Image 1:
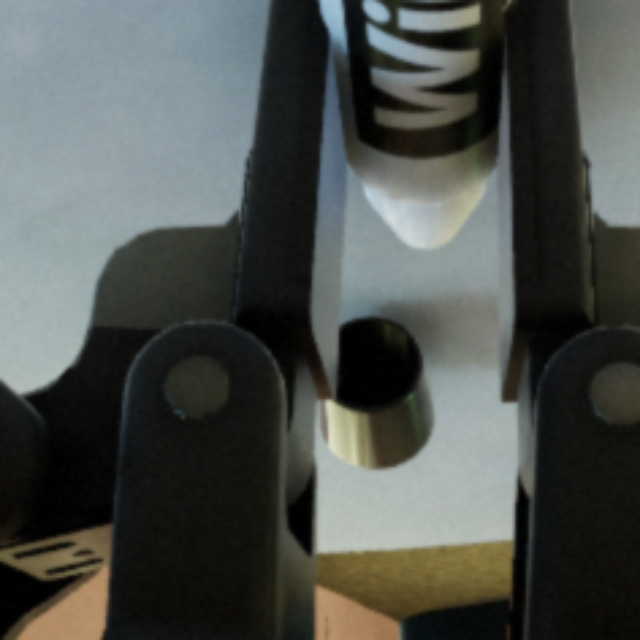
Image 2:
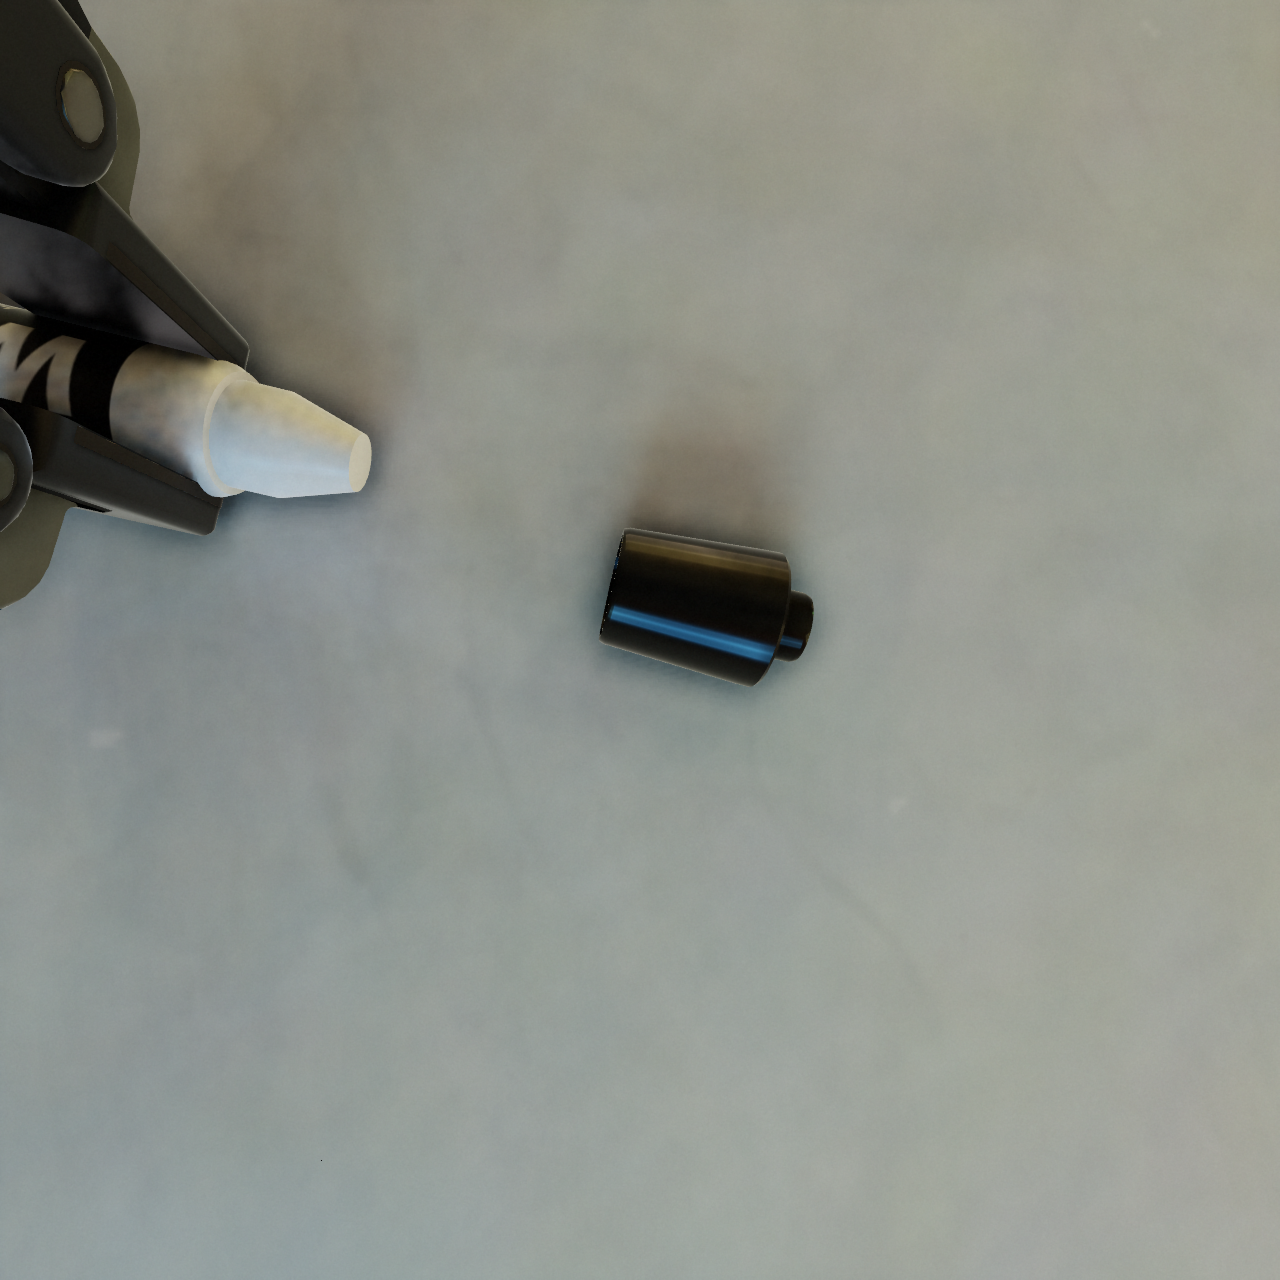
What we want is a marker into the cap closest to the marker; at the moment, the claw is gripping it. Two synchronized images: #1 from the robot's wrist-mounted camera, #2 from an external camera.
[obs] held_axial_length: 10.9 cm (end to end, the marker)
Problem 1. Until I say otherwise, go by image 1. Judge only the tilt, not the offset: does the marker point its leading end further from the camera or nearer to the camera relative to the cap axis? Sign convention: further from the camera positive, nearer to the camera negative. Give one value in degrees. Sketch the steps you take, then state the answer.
Leading end at (426, 221)
30 mm back along its center line: (421, 63)
If it were straight, that would be at (423, 61)
The difference has a component of 1.5 px nearer to the camera
At about 7.49 px/mm, that's 1.5 / 7.49 = 0.2 mm
Its back end leans asin(0.2 / 30) = 0° that way
So: 0
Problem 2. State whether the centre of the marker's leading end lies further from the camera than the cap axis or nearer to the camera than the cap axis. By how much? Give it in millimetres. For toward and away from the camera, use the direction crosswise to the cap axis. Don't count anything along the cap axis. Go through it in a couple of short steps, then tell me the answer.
Image 1: leading end at (426, 221), cap at (369, 362)
Image 2: leading end at (360, 463), cap at (611, 584)
Let g be the gap along the axis, d the offset away from image 1's camera, and s the offset to the right in image 1
s ≈ 9.0 mm
In image 1 it looks 16.4 mm out along the axis: 0.42 g + 0.9 d - 0.06 s = 16.4
In image 2 it looks 37.6 mm out along the axis: 1.0 g + 0.03 d + 0.01 s = 37.6
Solving: g = 37.5 mm, d = 1.3 mm
So: 1.3 mm further
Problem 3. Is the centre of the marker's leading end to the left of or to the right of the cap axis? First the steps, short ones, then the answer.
Leading end at (426, 221), cap at (369, 362)
Gap along the axis ≈ 37.5 mm
Pushed straight in, it lands at (428, 351)
Its miss has a component of 59.4 px to the right
Scale that way ≈ 6.59 px/mm
Offset = 59.4 / 6.59 = 9.0 mm
So: Right
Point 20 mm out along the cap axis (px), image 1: (361, 302)
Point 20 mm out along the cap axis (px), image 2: (469, 552)
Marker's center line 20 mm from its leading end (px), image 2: (211, 427)
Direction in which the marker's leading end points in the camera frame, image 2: [0.97, 0.21, 0.10]
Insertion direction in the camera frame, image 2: [0.97, 0.22, 0.09]
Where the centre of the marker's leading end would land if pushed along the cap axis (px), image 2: (624, 526)
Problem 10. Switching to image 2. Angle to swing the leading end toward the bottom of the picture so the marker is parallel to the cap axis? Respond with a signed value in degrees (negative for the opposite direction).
0
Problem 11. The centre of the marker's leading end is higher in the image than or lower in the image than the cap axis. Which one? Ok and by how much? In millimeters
8.4 mm higher
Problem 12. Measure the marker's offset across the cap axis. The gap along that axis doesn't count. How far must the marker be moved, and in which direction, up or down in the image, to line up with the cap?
8.4 mm down
